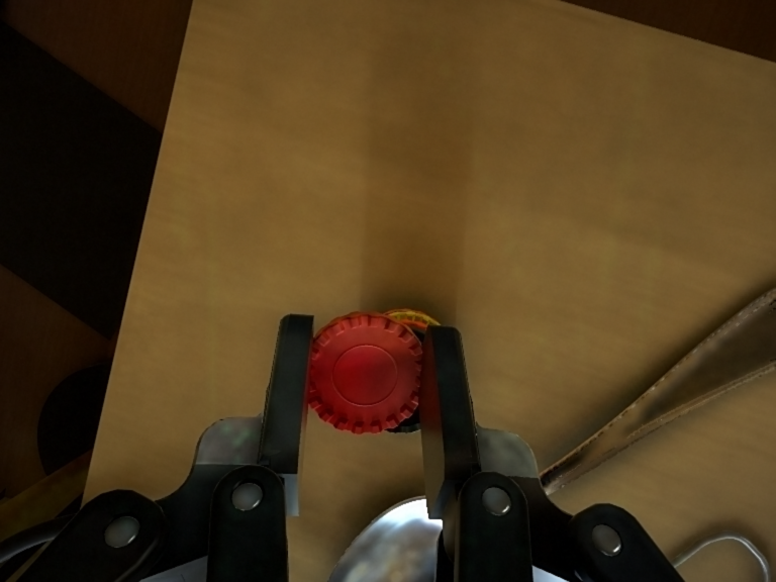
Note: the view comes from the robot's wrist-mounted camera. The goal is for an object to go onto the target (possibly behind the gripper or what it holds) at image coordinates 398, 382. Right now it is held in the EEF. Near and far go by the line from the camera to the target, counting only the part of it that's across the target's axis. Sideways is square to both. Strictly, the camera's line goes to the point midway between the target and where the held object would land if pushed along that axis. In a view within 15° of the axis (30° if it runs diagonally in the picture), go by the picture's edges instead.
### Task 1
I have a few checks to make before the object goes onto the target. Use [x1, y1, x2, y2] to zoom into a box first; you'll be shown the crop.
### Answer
[210, 200, 520, 510]
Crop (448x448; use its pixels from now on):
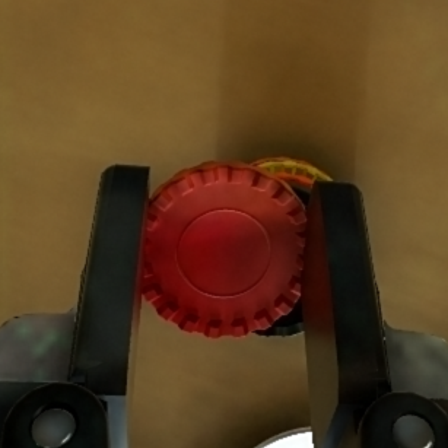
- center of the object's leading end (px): (223, 244)
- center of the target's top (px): (272, 262)
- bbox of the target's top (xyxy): [194, 183, 353, 339]
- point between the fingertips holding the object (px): (228, 205)
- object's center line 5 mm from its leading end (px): (224, 255)
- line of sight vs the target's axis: 19.7°
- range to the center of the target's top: 15.2 cm
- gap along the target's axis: 15 mm
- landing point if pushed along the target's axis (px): (235, 222)

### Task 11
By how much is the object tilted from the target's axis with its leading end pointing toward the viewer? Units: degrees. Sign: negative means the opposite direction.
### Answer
0.4

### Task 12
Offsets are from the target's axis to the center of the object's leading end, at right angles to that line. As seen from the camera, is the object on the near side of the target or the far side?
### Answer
near

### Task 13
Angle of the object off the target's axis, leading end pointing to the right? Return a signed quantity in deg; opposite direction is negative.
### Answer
-12.3

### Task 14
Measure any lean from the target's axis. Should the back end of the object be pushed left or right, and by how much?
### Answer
Left, 12.3°
